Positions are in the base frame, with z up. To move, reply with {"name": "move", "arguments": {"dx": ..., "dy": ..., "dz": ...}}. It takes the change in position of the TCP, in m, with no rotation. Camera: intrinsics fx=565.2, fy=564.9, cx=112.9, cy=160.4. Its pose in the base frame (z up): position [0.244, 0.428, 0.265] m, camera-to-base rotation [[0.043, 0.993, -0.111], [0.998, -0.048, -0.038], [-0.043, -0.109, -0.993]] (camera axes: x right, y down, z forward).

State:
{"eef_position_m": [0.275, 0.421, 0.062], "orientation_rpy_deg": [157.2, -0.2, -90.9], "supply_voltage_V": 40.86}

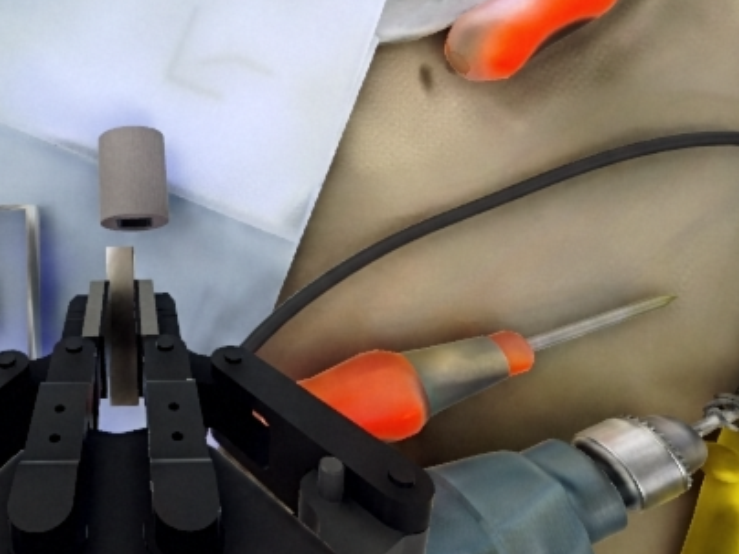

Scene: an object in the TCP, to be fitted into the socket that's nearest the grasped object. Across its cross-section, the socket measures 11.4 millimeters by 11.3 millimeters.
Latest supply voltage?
40.86 V

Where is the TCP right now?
[0.275, 0.421, 0.062]
